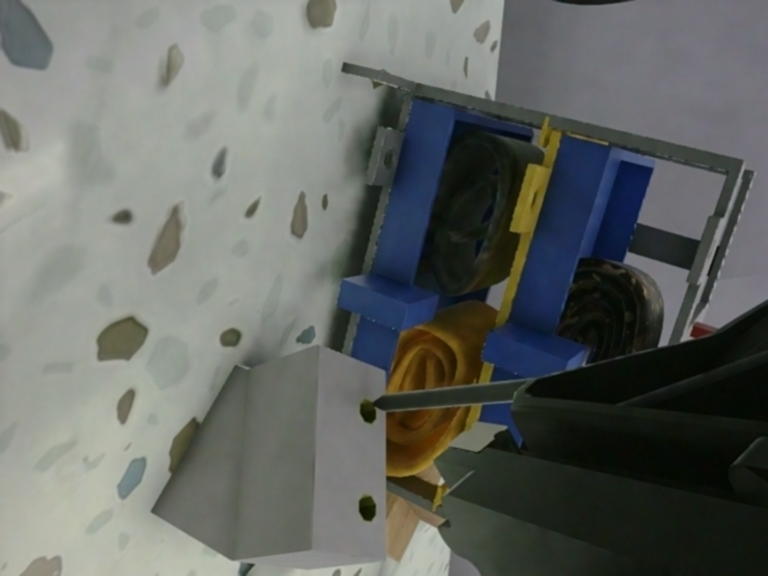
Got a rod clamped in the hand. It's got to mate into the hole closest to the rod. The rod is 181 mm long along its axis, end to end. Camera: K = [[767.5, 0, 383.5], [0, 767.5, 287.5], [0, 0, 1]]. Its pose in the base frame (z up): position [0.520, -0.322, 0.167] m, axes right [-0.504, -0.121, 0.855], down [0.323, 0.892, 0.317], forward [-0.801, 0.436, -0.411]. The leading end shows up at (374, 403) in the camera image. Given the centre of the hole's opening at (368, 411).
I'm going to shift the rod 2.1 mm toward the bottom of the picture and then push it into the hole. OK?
No. Tilt the rod's rear end 6° toward the top of the picture and 16° to the far side, pivoting on its leading end. Then make that move, and guide it straight in.

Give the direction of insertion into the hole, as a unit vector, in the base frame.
[0.00, 0.61, -0.79]

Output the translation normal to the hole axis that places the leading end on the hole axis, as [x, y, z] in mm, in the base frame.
[0.9, 1.5, 1.2]

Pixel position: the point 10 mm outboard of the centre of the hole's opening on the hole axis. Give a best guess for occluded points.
(388, 406)

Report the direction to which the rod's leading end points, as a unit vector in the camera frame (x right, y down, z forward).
[-0.58, 0.17, 0.79]

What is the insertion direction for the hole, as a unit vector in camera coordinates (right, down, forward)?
[-0.75, 0.30, 0.59]

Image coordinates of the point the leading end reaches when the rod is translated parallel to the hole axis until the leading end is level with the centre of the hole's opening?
(367, 405)
